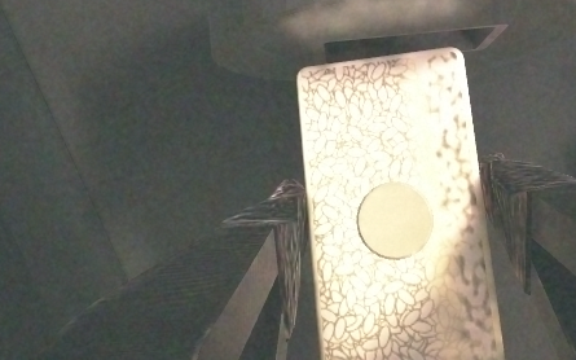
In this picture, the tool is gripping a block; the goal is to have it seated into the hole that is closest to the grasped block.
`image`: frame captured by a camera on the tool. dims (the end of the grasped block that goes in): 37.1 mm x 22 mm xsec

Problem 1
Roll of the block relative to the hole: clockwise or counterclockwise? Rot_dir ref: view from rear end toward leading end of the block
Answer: Counterclockwise

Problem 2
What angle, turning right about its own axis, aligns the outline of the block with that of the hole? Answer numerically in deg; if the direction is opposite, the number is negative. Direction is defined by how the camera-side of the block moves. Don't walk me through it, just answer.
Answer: 9

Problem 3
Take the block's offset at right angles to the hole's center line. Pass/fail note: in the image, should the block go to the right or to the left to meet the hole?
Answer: To the right

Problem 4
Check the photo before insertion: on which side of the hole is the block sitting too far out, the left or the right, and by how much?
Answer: The left, 6.1 mm

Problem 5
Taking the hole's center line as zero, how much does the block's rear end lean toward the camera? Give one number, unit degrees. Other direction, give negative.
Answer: 5

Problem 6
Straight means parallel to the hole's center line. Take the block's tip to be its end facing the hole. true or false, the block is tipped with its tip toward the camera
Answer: false

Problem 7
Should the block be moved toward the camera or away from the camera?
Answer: away from the camera

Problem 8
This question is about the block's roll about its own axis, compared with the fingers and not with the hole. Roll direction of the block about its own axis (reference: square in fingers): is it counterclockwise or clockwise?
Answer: Counterclockwise
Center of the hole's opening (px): (405, 46)
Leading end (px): (382, 67)
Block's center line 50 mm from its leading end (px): (407, 288)
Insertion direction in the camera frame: [-0.10, -0.99, 0.13]
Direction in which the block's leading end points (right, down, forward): [-0.10, -0.97, 0.22]
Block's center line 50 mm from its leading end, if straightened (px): (406, 286)
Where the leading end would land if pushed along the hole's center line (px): (379, 44)
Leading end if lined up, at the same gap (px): (408, 69)
